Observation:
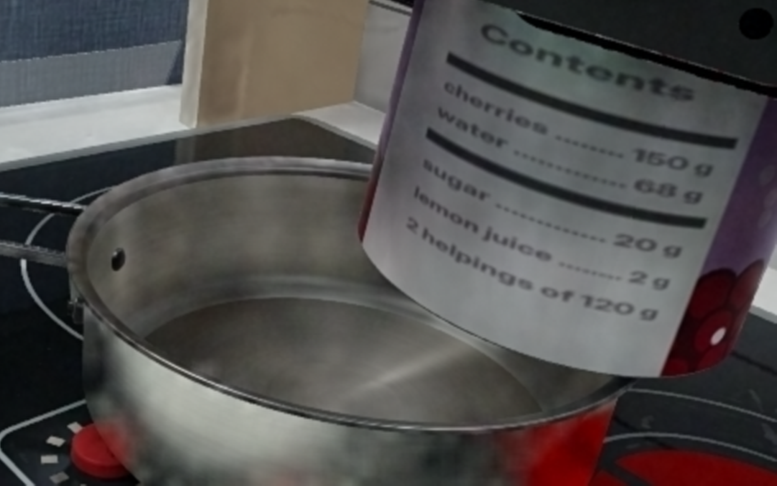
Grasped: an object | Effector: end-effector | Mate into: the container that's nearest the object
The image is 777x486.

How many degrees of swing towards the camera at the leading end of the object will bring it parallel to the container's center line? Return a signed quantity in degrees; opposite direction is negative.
1
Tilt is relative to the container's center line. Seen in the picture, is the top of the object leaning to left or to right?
right
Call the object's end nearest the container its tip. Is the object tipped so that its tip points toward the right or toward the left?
Its tip points toward the left.
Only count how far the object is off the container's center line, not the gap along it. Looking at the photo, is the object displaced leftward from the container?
No
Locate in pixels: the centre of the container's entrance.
[357, 260]
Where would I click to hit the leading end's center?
[540, 269]
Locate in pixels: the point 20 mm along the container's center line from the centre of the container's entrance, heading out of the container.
[374, 151]
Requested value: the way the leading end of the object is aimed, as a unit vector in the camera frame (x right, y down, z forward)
[-0.19, 0.91, 0.37]
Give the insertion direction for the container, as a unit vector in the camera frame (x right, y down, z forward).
[-0.11, 0.93, 0.34]
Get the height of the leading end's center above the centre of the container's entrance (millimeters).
2.8 mm
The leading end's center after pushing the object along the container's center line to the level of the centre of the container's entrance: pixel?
[537, 284]
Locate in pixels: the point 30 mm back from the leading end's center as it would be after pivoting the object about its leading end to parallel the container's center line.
[578, 101]
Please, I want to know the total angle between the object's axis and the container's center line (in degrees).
5°
